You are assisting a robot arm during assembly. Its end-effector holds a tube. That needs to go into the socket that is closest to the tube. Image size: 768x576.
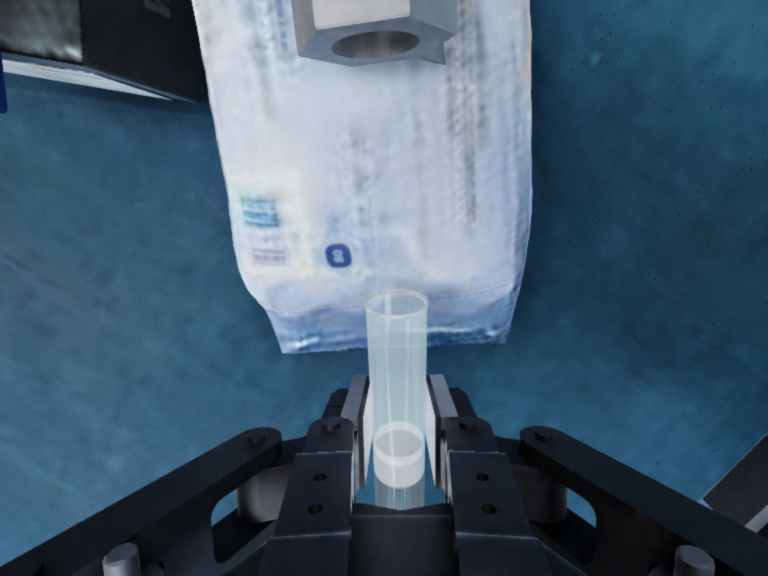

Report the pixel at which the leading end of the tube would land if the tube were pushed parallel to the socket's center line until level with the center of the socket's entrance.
x=376, y=55

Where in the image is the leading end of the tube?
x=396, y=300

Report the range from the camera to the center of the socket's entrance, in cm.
12.3 cm

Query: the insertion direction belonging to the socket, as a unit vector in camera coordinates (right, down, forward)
[-0.09, -0.96, -0.27]

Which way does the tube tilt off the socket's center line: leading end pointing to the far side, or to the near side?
Near side

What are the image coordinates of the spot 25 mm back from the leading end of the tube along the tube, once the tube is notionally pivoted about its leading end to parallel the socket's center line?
x=402, y=370

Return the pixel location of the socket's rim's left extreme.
x=331, y=50

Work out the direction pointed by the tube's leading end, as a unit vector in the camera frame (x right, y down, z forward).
[-0.03, -0.92, -0.40]

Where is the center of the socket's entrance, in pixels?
x=375, y=45

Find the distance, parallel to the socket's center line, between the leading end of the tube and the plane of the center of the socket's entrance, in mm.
71.5 mm

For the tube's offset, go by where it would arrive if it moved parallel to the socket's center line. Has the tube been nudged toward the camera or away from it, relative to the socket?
Away from it

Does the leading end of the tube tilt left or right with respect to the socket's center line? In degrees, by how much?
3.3° right

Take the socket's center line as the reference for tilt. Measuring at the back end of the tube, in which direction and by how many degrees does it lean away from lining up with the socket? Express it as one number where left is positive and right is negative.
+3.3°

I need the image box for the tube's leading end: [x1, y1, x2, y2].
[364, 288, 428, 315]

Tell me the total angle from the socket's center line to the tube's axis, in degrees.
8.6
